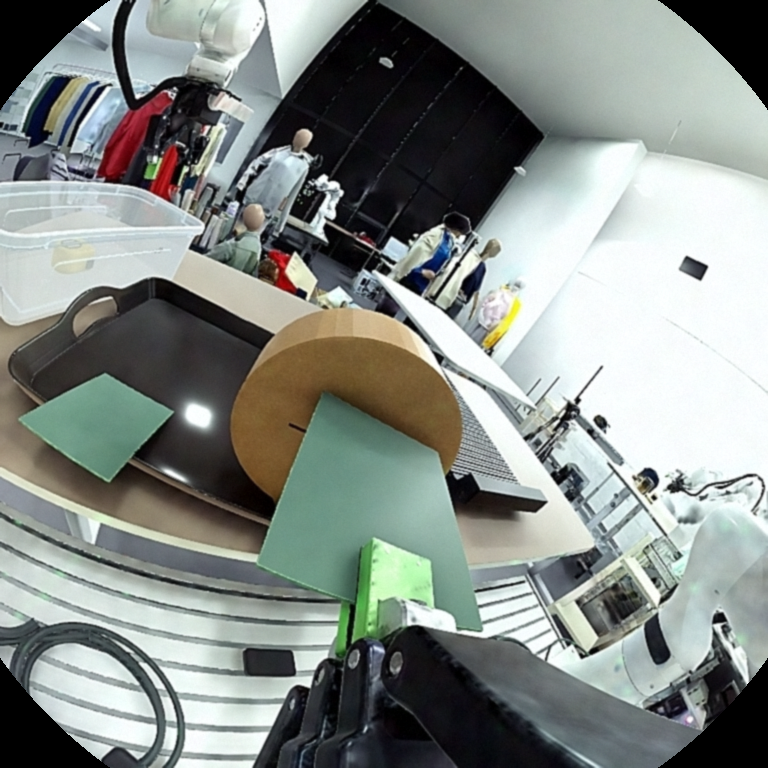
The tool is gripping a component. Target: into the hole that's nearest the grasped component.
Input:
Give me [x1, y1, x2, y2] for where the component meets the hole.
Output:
[150, 280, 500, 630]
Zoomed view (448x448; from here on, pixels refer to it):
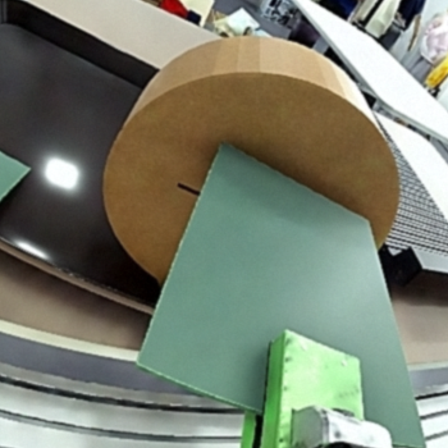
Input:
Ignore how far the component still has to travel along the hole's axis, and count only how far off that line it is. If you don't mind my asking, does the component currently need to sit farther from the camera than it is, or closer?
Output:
farther
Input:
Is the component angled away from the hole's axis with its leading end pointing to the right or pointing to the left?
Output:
Right
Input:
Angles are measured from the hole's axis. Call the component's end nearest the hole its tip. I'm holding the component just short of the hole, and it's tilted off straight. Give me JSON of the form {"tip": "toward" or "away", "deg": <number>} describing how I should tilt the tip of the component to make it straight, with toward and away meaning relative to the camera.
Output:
{"tip": "toward", "deg": 8.5}
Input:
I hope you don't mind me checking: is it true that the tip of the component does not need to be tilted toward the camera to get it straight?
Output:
No
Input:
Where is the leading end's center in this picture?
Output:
(298, 184)
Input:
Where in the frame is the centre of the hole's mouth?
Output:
(251, 216)
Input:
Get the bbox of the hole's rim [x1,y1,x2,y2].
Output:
[176, 182, 319, 244]
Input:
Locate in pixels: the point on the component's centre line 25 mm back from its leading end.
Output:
(298, 213)
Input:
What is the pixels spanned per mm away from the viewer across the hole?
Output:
1.5
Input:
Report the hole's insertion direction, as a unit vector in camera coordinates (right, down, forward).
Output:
[-0.09, -0.49, 0.87]
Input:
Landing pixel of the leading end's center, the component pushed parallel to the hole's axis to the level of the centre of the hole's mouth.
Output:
(297, 177)
